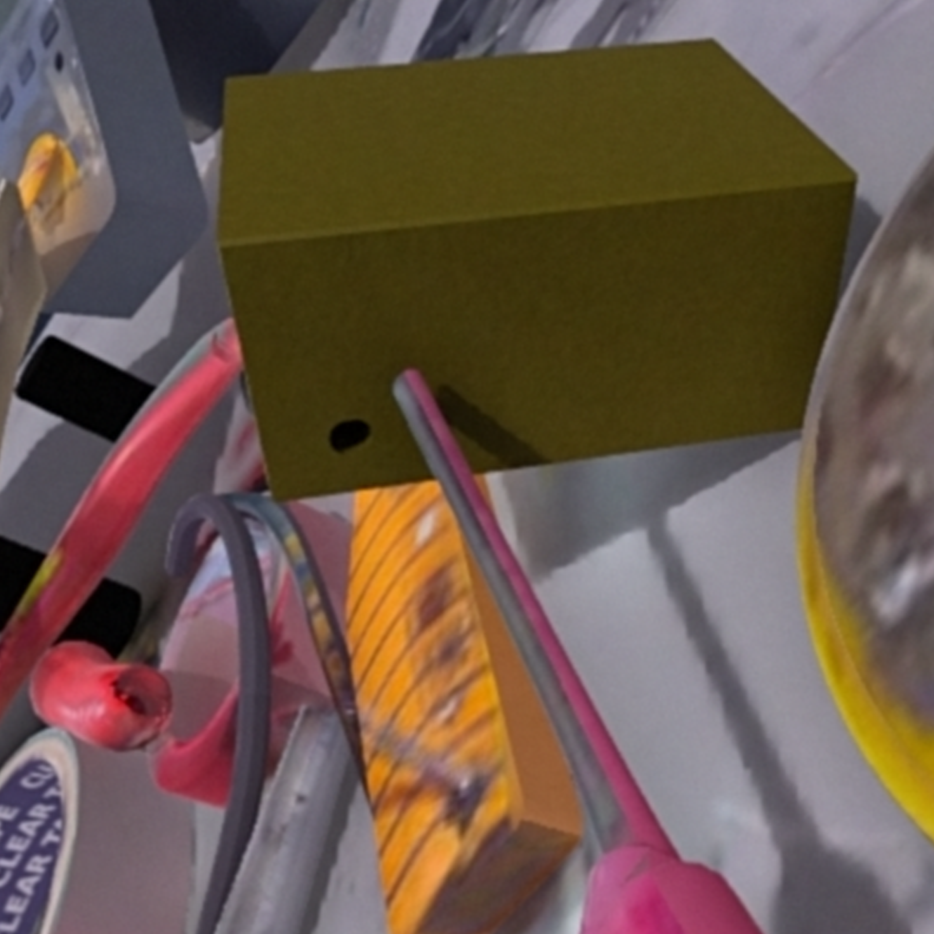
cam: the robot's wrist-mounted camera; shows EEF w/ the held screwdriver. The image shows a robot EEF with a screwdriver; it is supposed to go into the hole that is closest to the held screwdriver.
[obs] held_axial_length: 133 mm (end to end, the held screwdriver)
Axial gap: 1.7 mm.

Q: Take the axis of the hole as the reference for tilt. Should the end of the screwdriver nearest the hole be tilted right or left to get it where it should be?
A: right

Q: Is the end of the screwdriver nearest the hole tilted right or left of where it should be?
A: left

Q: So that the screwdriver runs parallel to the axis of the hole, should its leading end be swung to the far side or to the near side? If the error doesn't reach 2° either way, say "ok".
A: Far side

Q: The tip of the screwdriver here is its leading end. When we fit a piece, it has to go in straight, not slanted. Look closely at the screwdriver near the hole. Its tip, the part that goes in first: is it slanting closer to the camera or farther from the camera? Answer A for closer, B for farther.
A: A

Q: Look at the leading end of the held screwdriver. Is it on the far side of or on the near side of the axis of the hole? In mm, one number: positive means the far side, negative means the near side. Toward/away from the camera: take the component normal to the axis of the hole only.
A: -7.5

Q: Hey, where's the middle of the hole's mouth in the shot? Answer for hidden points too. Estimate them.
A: [351, 437]

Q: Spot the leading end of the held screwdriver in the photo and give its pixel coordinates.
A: [406, 382]

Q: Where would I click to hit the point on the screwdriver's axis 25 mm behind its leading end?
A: [499, 552]

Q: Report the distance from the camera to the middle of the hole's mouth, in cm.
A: 12.9 cm

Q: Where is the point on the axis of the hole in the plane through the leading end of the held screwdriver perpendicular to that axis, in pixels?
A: [352, 445]

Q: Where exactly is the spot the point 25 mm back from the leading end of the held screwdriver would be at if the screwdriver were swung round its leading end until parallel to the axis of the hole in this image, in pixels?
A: [435, 530]

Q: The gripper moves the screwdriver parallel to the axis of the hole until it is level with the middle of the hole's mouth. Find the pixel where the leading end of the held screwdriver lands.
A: [404, 374]

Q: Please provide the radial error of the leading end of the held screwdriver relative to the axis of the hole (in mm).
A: 10.3
